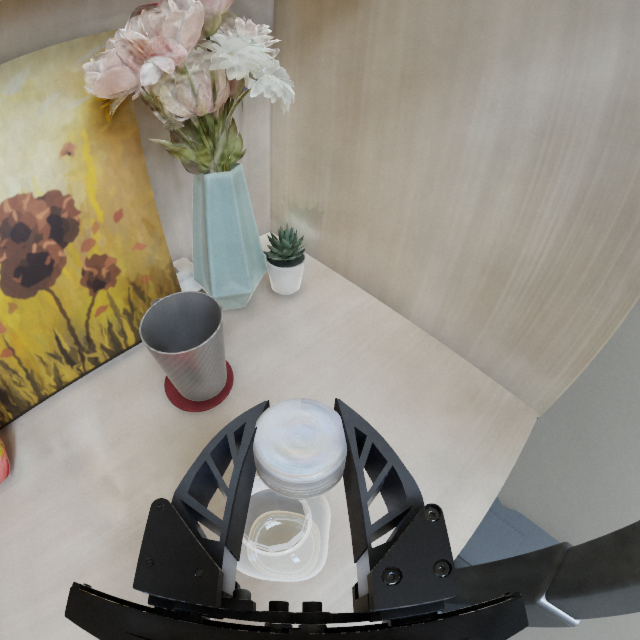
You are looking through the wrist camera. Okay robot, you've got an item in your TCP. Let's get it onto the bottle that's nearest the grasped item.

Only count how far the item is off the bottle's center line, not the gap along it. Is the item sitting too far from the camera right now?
Yes

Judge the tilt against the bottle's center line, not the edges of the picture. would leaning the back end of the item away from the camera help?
no

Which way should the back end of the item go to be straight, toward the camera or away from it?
Toward the camera, by 5.3°.

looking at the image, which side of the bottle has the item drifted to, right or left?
right
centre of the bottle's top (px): x=269, y=511
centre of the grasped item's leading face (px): x=300, y=457
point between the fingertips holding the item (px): x=301, y=408
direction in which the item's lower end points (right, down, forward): [-0.05, 0.77, 0.64]
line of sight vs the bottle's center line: 11.9°
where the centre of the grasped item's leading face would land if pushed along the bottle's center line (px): x=300, y=465
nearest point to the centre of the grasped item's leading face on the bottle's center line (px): x=267, y=507
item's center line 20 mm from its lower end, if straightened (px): x=300, y=439
